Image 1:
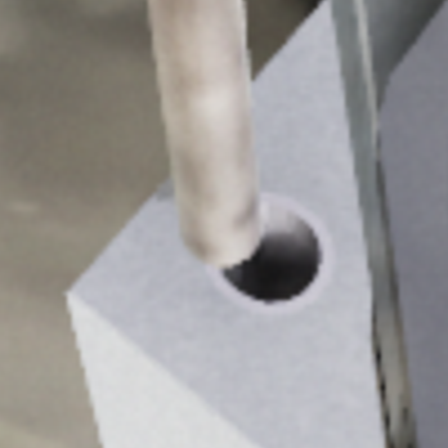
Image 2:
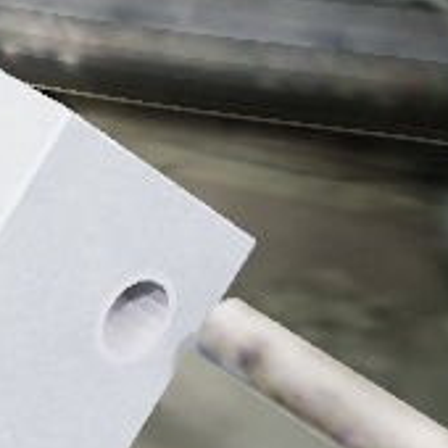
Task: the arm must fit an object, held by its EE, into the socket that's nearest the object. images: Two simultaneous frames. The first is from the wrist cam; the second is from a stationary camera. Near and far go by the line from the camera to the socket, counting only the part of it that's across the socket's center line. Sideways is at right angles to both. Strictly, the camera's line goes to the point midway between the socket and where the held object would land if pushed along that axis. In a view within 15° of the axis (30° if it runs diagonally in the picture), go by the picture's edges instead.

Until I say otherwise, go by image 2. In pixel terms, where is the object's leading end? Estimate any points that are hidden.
(217, 326)
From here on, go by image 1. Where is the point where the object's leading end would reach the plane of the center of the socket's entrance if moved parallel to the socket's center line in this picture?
(227, 275)
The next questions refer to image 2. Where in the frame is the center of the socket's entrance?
(136, 318)
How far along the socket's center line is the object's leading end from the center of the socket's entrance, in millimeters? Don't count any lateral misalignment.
9 mm
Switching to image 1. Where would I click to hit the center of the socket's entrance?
(268, 252)
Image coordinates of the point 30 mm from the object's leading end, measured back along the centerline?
(196, 50)
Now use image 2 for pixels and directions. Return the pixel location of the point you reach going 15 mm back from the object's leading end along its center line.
(323, 394)
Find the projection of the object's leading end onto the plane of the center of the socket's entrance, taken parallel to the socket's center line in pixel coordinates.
(162, 291)
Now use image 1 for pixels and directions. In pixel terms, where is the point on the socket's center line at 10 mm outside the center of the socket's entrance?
(262, 200)
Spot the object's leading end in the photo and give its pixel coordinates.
(222, 231)
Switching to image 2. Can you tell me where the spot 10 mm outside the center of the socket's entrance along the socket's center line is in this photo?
(200, 360)
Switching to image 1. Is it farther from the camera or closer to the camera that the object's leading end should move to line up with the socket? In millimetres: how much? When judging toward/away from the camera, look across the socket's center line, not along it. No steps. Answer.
farther, 2 mm
